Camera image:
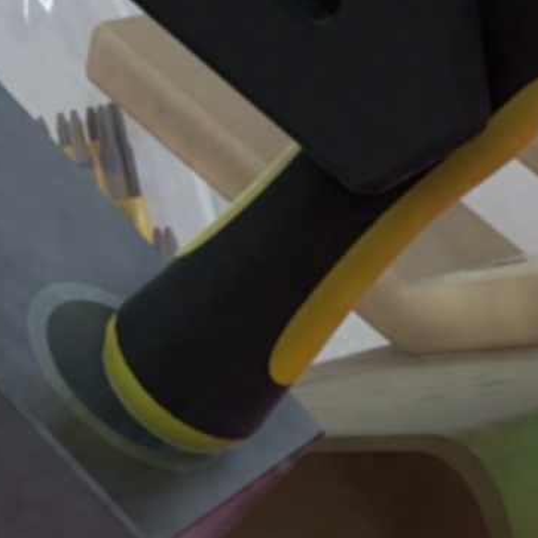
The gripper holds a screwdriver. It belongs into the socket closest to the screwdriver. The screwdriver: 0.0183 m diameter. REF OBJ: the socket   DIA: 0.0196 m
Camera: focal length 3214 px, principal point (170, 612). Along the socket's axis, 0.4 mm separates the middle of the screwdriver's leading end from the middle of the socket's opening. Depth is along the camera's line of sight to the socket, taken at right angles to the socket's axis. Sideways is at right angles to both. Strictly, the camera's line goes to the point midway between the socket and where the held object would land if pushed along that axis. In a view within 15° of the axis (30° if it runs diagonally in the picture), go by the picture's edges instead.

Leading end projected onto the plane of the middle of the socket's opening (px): (159, 400)
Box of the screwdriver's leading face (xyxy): [94, 334, 227, 462]
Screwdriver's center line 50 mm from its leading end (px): (476, 58)
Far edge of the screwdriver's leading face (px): (191, 365)
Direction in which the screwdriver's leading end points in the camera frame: [-0.57, 0.57, 0.59]
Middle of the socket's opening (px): (127, 375)
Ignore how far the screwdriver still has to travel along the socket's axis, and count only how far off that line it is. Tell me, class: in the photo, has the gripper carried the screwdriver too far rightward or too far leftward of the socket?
It has carried it too far rightward.
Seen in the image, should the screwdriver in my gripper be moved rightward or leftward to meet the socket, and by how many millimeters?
Leftward, 4.0 mm
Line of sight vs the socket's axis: 60°
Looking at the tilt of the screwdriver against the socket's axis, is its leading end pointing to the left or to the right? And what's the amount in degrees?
0°
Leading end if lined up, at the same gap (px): (130, 373)
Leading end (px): (161, 397)
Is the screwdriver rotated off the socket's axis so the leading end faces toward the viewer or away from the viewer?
Away
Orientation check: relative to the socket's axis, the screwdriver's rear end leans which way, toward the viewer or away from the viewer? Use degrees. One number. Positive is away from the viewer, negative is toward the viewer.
-3
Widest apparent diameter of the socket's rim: 200 px
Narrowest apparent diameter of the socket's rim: 101 px
